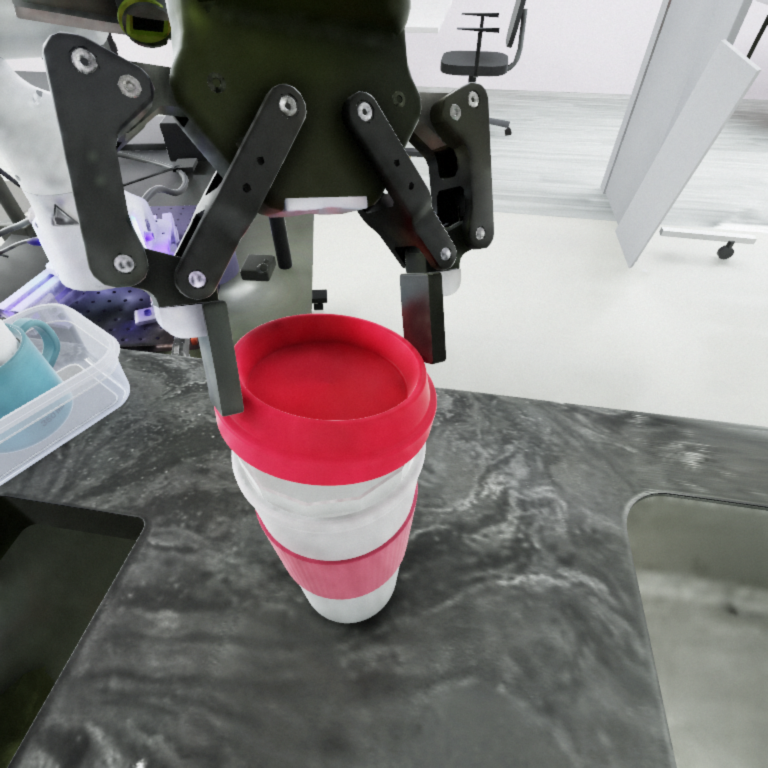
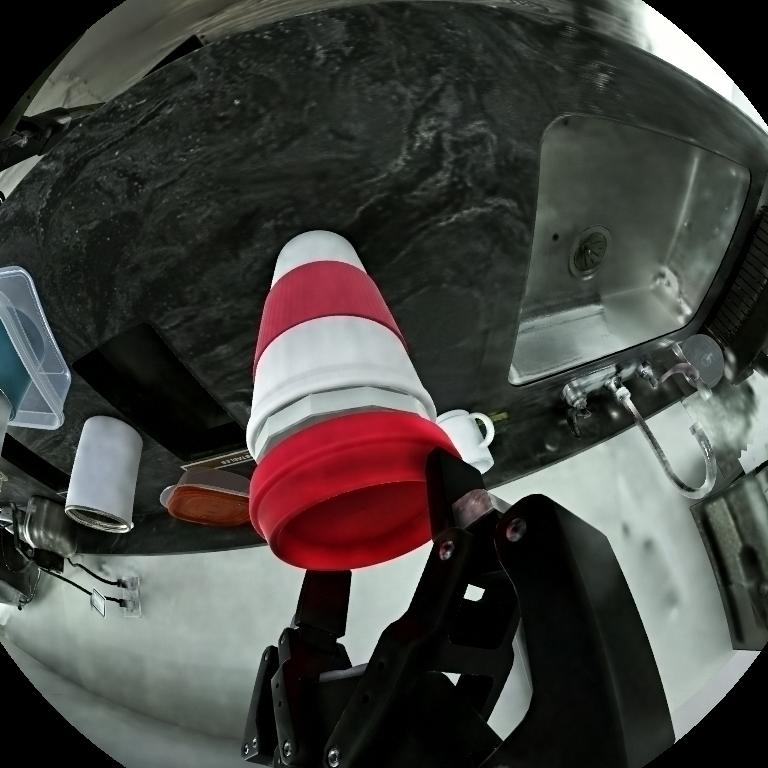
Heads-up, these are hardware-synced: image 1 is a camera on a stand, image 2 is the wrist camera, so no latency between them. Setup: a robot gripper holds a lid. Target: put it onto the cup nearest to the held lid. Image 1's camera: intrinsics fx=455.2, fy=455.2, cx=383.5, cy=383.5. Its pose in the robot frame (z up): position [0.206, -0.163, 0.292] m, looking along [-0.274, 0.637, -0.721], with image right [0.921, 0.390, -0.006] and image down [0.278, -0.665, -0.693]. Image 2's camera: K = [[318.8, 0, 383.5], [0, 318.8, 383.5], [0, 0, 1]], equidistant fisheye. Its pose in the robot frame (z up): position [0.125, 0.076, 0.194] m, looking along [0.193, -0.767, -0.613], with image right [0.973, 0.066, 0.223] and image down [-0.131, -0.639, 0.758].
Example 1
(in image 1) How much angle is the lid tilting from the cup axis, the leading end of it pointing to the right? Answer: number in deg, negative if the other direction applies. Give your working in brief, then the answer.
Leading end at [327, 404]
20 mm back along its center line: [330, 365]
If it were straight, that would be at [322, 370]
The difference has a component of 8.0 px to the right
At about 2.52 px/mm, that's 8.0 / 2.52 = 3.2 mm
Its back end leans asin(3.2 / 20) = 9° that way, so its leading end points to the left
=> -9
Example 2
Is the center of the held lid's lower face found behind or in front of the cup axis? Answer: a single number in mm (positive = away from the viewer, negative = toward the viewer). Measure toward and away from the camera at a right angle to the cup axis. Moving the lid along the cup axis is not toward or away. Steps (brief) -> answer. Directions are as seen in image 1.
Image 1: leading end at [327, 404], cup at [327, 424]
Image 2: leading end at [356, 488], cup at [347, 459]
Let g be the gap along the axis, d the offset away from image 1's camera, and s the offset to the right in image 1
s ≈ 1.2 mm
In image 1 it looks 8.6 mm out along the axis: 0.63 g + 0.77 d = 8.6
In image 2 it looks 13.1 mm out along the axis: 0.9 g - 0.37 d - 0.23 s = 13.1
Solving: g = 14.6 mm, d = -0.7 mm
=> -0.7
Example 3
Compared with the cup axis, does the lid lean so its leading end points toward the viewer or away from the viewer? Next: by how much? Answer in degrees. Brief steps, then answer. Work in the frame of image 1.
Leading end at [327, 404]
20 mm back along its center line: [330, 365]
If it were straight, that would be at [322, 370]
The difference has a component of 4.7 px away from the viewer
At about 1.73 px/mm, that's 4.7 / 1.73 = 2.7 mm
Its back end leans asin(2.7 / 20) = 8° that way, so its leading end points toward the viewer
=> Toward, 8 degrees
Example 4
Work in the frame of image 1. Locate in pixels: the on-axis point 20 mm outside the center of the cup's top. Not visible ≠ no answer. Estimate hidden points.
[323, 394]
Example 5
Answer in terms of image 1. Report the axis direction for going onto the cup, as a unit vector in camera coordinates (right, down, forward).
[0.01, 0.69, 0.72]
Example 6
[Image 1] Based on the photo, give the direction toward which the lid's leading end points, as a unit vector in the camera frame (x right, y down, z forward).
[-0.12, 0.80, 0.59]
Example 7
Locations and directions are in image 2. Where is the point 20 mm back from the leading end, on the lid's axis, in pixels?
[368, 528]
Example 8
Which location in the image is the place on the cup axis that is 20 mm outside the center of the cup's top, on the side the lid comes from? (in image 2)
[355, 500]
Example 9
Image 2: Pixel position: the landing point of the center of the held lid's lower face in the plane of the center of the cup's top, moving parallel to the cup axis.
[350, 459]
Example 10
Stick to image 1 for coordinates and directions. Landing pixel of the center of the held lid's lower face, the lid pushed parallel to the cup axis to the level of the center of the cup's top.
[330, 425]
